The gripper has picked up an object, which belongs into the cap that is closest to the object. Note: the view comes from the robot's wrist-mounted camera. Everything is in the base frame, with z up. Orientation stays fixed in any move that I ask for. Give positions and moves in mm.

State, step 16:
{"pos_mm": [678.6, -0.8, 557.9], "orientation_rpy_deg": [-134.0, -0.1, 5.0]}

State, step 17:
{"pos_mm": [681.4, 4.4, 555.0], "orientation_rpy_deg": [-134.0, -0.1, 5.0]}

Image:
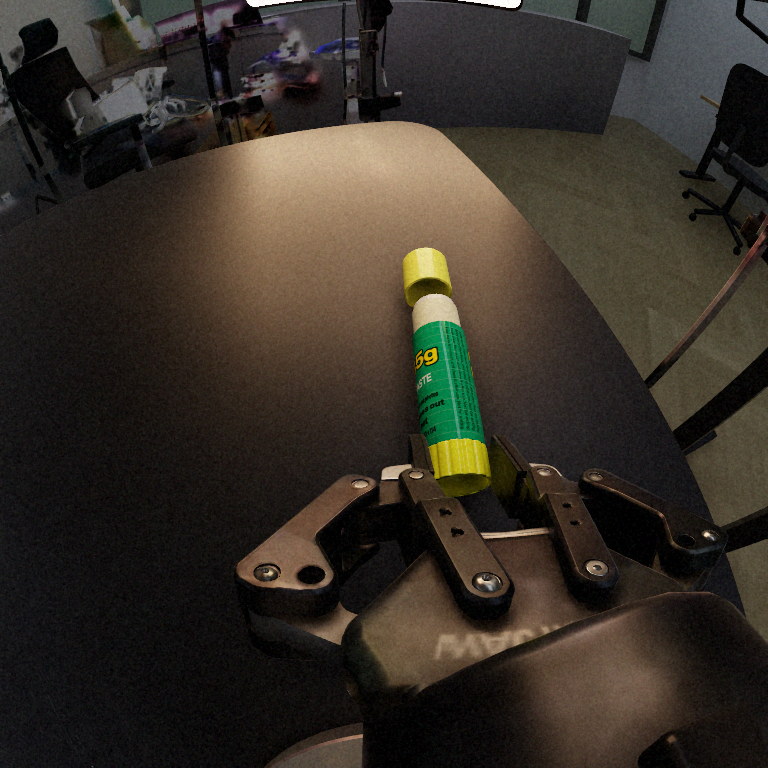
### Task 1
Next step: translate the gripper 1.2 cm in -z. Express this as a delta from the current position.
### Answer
[0.0, 0.0, -12.0]

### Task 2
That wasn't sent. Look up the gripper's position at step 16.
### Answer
[678.6, -0.8, 557.9]
